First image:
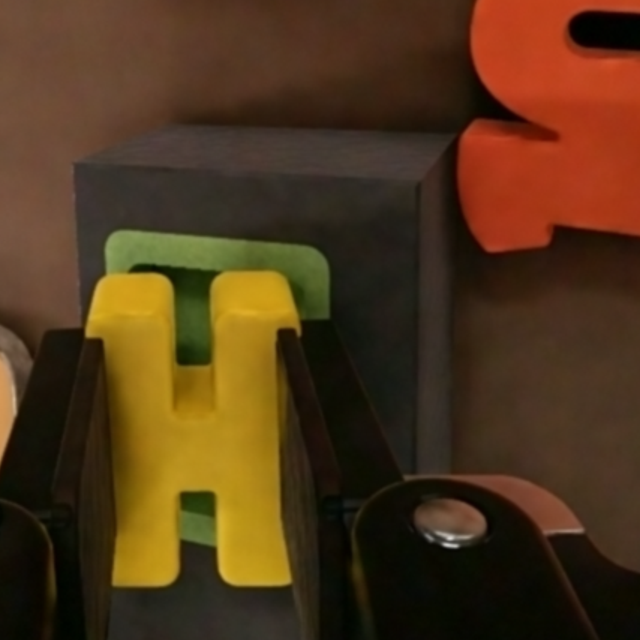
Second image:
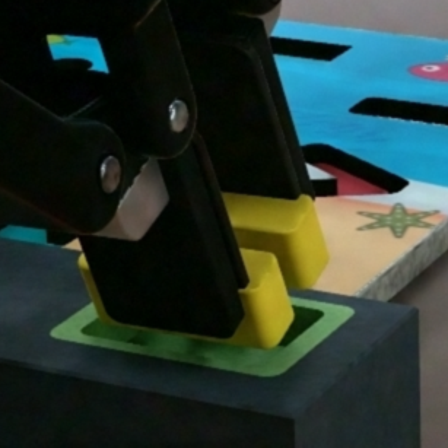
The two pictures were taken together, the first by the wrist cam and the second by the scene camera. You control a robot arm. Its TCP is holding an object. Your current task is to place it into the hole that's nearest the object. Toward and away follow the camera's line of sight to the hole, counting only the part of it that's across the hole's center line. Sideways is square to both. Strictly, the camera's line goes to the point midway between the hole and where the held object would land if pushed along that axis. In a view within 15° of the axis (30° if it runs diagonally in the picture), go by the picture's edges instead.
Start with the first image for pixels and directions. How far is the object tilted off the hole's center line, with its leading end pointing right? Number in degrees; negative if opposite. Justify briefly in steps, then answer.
Leading end at (194, 399)
10 mm back along its center line: (195, 442)
If it were straight, that would be at (160, 437)
The difference has a component of 29.4 px right
At about 9.43 px/mm, that's 29.4 / 9.43 = 3.1 mm
Its back end leans asin(3.1 / 10) = 18° that way, so its leading end points left
So: -18
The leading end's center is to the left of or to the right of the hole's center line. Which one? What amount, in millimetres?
left, 1.6 mm
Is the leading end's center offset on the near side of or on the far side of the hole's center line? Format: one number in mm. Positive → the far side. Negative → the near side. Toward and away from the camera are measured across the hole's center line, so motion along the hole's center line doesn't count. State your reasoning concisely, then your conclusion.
The first image: leading end at (194, 399), hole at (215, 397)
The second image: leading end at (215, 289), hole at (203, 322)
Let g be the gap along the axis, d the offset away from the first image's camera, and s the offset to the right in the first image
s ≈ -1.6 mm
In the first image it looks 1.8 mm out along the axis: 0.53 g + 0.85 d + 0.01 s = 1.8
In the second image it looks 5.1 mm out along the axis: 0.92 g + 0.37 d - 0.14 s = 5.1
Solving: g = 5.9 mm, d = -1.6 mm
So: -1.6
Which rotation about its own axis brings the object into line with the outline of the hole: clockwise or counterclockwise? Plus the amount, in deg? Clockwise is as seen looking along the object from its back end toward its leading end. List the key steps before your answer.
Across its leading end, its midline runs from (101, 401) to (289, 398)
Matched to the hole, that would run from (101, 402) to (289, 397)
So it's rolled about 1° clockwise
So: counterclockwise, 1°
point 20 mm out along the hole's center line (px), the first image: (148, 474)
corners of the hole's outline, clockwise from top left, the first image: (126, 261), (304, 279), (306, 536), (136, 501)
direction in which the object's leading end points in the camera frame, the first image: [0.03, -0.21, 0.98]
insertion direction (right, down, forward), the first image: [0.41, -0.19, 0.89]
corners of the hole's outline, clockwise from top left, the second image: (75, 333), (150, 280), (329, 311), (261, 367)
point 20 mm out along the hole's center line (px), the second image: (198, 203)
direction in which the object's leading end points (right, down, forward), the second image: [0.19, 0.77, 0.61]
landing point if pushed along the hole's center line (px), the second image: (216, 323)
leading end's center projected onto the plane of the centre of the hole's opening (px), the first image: (212, 380)
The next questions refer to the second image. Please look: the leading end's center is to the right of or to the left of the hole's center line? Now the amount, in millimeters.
right, 2.0 mm
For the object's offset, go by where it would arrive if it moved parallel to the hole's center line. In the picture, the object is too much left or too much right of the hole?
Too much right
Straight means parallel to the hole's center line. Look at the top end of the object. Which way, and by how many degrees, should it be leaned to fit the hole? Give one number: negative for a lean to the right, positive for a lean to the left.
-12°
